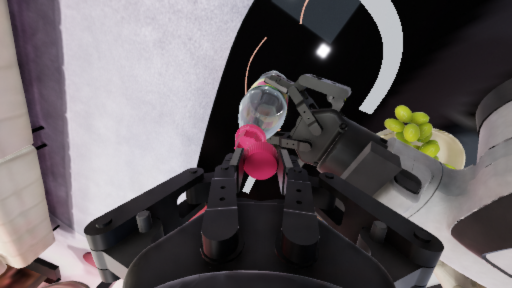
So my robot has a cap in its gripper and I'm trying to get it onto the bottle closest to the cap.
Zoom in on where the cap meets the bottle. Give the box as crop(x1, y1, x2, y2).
crop(220, 100, 320, 200)
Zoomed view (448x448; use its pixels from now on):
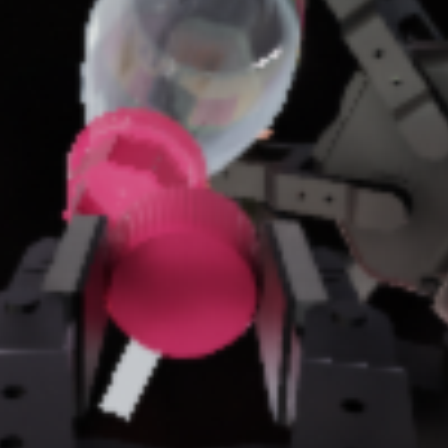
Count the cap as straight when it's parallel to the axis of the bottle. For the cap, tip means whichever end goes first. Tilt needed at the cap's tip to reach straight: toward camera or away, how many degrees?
Toward, 8°
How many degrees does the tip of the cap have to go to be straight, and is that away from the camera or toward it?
8°, toward the camera
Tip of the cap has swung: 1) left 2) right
1
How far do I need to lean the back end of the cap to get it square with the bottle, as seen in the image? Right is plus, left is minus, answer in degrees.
-6°
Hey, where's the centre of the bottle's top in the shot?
(120, 213)
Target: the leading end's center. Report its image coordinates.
(184, 253)
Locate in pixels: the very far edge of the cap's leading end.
(162, 314)
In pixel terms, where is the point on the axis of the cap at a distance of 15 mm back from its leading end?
(182, 293)
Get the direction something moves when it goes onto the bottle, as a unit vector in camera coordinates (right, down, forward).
[0.18, -0.51, 0.84]
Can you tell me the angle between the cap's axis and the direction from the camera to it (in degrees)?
30°
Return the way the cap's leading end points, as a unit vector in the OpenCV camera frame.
[0.04, -0.43, 0.90]
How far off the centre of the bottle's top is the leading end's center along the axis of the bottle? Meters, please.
0.0066 m
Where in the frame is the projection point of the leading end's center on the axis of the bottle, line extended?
(113, 230)
